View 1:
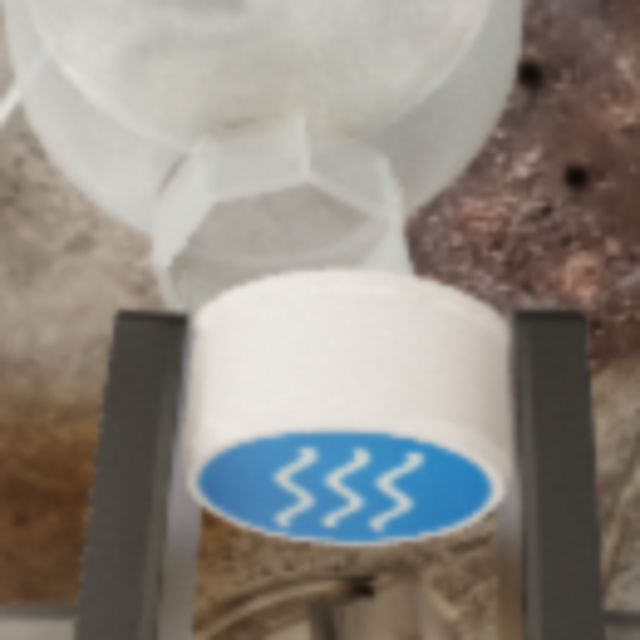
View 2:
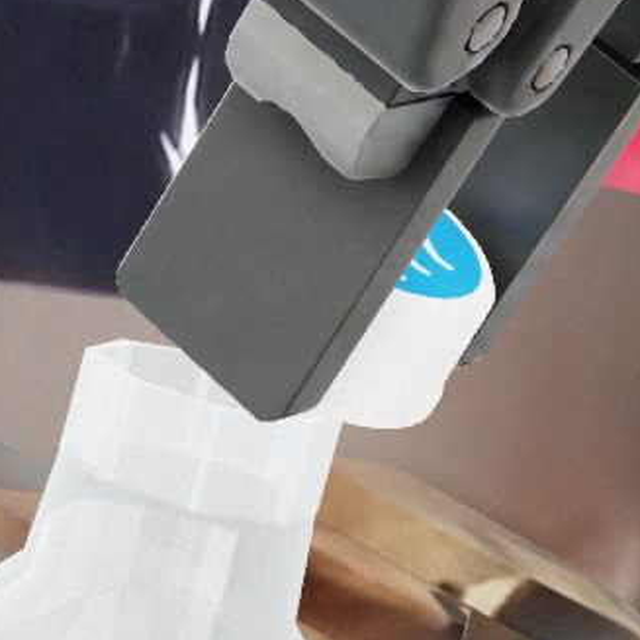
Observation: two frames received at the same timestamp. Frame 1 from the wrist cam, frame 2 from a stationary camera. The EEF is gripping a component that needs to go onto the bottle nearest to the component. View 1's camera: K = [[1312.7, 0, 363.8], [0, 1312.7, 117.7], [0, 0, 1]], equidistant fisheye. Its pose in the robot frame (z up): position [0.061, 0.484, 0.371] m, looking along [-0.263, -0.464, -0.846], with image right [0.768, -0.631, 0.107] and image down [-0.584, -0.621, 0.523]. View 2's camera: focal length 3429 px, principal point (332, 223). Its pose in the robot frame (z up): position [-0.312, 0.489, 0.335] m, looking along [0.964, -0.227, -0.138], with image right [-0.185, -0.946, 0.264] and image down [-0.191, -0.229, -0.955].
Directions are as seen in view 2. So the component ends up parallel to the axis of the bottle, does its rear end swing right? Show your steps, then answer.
Leading end at (297, 325)
10 mm back along its center line: (345, 246)
If it were straight, that would be at (323, 229)
The difference has a component of 25.0 px right
At about 10.17 px/mm, that's 25.0 / 10.17 = 2.5 mm
Its rear end leans asin(2.5 / 10) = 14° that way, so its leading end points left
So: No
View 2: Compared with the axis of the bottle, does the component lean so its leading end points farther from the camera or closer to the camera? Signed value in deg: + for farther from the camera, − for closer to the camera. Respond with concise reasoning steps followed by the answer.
If it were straight, the component would be seen about 80° from end-on
It's seen about 65° from end-on
Its rear end leans 80 - 65 = 15° closer to the camera, so its leading end points farther from the camera
So: 15
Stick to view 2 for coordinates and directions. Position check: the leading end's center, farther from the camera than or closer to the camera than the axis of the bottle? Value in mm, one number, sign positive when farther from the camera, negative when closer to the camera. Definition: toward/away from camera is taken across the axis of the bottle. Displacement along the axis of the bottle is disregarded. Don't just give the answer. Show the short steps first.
View 2: leading end at (297, 325), bottle at (215, 380)
View 1: leading end at (350, 356), bottle at (285, 280)
Let g be the gap along the axis, d the offset away from view 2's camera, and s the offset to the right in view 2
s ≈ 6.3 mm
In view 2 it looks 7.4 mm out along the axis: 0.98 g + 0.19 d = 7.4
In view 1 it looks 5.5 mm across the axis (right is positive): 0.91 d + 0.42 s = 5.5
Solving: g = 6.9 mm, d = 3.1 mm
So: 3.1
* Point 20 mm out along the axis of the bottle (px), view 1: (299, 425)
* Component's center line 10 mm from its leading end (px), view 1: (347, 451)
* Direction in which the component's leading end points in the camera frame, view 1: [0.02, -0.78, 0.62]
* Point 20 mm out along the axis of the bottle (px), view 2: (268, 186)
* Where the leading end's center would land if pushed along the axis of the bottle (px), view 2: (278, 392)
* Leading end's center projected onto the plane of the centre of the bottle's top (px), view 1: (343, 310)
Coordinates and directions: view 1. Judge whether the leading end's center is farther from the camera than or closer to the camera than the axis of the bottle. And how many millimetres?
Farther, 4.7 mm
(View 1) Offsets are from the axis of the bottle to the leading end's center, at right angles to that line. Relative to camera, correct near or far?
Near
